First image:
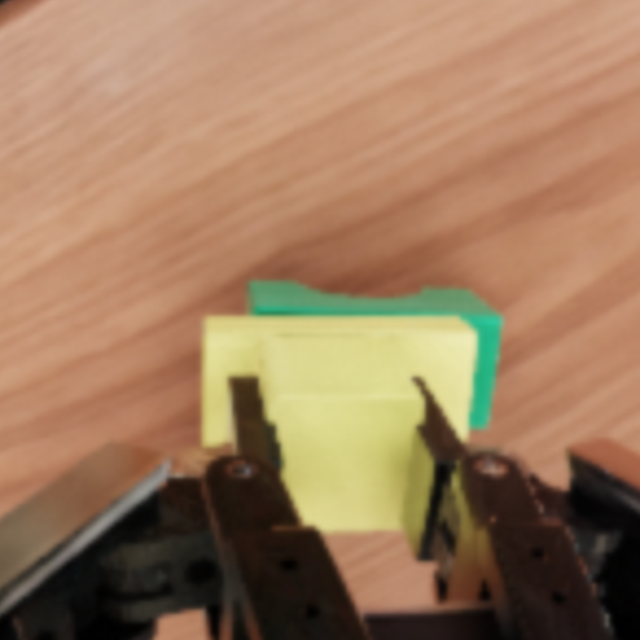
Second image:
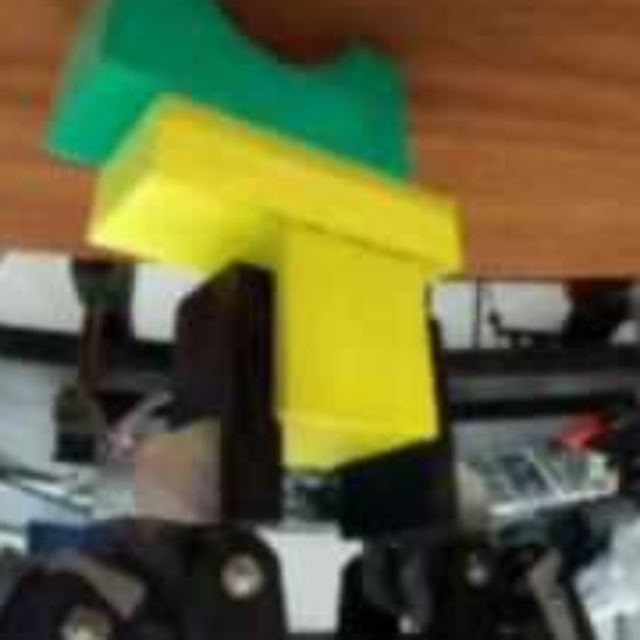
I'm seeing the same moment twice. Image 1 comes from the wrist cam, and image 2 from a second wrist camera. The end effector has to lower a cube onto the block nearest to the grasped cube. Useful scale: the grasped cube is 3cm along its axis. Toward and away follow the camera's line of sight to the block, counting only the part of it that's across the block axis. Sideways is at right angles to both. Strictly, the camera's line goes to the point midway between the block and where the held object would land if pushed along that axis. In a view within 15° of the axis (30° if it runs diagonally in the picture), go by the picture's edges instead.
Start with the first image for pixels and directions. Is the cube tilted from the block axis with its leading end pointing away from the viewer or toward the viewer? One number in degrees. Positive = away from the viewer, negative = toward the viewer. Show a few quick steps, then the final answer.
If it were straight, the cube would be seen about 22° from end-on
It's seen about 27° from end-on
Its tail end leans 27 - 22 = 5° away from the viewer, so its leading end points toward the viewer
=> -5
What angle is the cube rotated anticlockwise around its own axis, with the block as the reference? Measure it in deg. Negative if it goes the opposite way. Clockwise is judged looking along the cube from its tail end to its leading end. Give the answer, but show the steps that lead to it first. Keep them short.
Across its leading end, its midline runs from (250, 398) to (383, 398)
Matched to the block, that would run from (250, 399) to (383, 397)
So it's rolled about 1° clockwise
=> -1
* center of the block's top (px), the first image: (341, 396)
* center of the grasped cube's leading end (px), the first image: (317, 398)
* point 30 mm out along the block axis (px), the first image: (364, 452)
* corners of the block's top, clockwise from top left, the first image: (202, 331), (479, 331), (466, 454), (202, 457)
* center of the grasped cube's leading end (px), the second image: (305, 277)
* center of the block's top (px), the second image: (279, 260)
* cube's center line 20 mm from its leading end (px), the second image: (308, 387)
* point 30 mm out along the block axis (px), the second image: (276, 435)
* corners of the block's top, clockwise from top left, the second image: (148, 171), (465, 269), (364, 315), (84, 243)
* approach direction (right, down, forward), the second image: [0.00, -0.84, 0.55]
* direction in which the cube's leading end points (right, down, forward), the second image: [-0.03, -0.79, 0.61]
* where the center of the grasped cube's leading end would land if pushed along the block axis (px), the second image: (305, 267)
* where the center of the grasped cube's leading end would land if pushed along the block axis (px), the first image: (316, 395)
